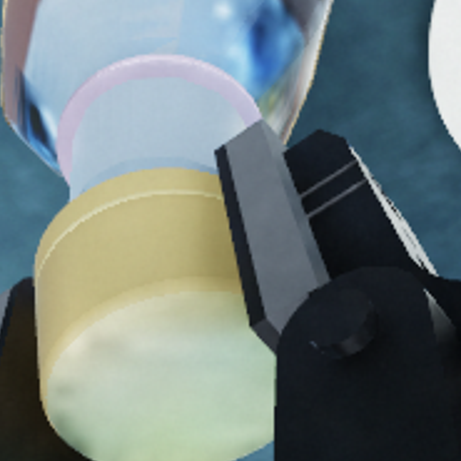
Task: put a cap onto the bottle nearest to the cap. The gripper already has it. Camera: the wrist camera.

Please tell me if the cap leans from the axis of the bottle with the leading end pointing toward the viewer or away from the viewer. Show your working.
Leading end at (157, 266)
20 mm back along its center line: (180, 387)
If it were straight, that would be at (156, 392)
The difference has a component of 3.7 px toward the viewer
At about 5.63 px/mm, that's 3.7 / 5.63 = 0.7 mm
Its rear end leans asin(0.7 / 20) = 2° that way, so its leading end points away from the viewer
Answer: away
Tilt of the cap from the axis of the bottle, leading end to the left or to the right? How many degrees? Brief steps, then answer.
Leading end at (157, 266)
20 mm back along its center line: (180, 387)
If it were straight, that would be at (156, 392)
The difference has a component of 24.6 px to the right
At about 9.03 px/mm, that's 24.6 / 9.03 = 2.7 mm
Its rear end leans asin(2.7 / 20) = 8° that way, so its leading end points to the left
Answer: left, 8 deg
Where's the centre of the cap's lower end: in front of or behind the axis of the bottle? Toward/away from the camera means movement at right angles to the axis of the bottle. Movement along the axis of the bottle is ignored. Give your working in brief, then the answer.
Leading end at (157, 266), bottle at (161, 231)
Gap along the axis ≈ 9.9 mm
Pushed straight on, it lands at (157, 217)
Its miss has a component of 14.0 px toward the viewer
Scale that way ≈ 5.32 px/mm
Offset = 14.0 / 5.32 = 2.6 mm
Answer: in front
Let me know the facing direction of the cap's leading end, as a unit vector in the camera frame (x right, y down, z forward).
[-0.10, -0.59, 0.80]
